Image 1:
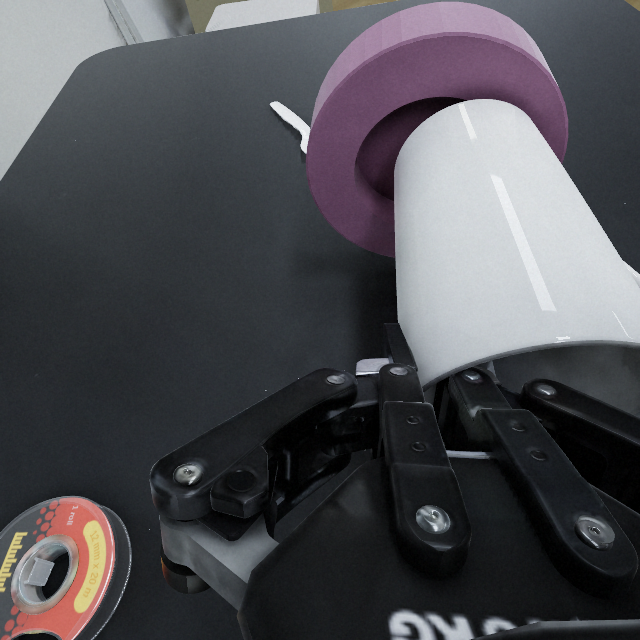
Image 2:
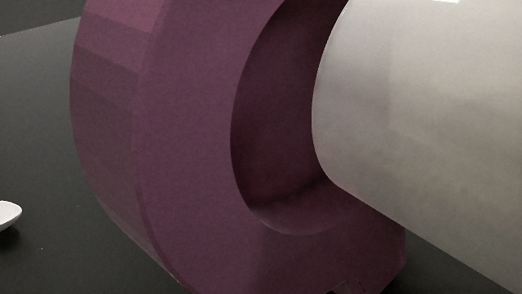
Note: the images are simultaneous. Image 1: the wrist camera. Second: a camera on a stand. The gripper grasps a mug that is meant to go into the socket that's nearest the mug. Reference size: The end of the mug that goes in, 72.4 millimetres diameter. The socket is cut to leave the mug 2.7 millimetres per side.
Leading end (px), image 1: [463, 165]
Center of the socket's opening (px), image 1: [429, 172]
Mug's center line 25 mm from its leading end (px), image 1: [472, 198]
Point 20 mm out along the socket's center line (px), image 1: [431, 196]
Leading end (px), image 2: [388, 77]
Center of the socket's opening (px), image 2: [341, 108]
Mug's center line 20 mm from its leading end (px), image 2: [451, 97]
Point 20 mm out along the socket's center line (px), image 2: [399, 129]
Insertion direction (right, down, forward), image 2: [-0.63, -0.32, 0.70]
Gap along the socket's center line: 3 mm
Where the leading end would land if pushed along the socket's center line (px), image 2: [379, 75]
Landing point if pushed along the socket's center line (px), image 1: [462, 161]

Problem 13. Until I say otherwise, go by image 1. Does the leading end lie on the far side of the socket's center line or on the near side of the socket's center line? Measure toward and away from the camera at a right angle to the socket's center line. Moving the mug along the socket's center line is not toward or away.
Near side

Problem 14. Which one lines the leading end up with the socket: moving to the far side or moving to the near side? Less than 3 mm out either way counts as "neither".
neither

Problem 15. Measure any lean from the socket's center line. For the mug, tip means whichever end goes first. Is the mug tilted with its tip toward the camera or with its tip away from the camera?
It's tilted 4° with its tip toward the camera.

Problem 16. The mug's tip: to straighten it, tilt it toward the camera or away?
Away, by 4°.

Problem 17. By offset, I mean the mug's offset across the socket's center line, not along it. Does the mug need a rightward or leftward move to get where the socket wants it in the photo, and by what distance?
Leftward, 17 mm

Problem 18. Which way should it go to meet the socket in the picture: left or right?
Left

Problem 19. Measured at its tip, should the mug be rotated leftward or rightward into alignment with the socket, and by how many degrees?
Rightward, 3°

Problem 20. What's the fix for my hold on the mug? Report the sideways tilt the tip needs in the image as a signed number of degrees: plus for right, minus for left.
3°

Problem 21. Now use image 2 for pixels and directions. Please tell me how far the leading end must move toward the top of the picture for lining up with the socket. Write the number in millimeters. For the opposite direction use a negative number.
-12

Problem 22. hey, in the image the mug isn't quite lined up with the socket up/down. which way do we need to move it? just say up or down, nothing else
down
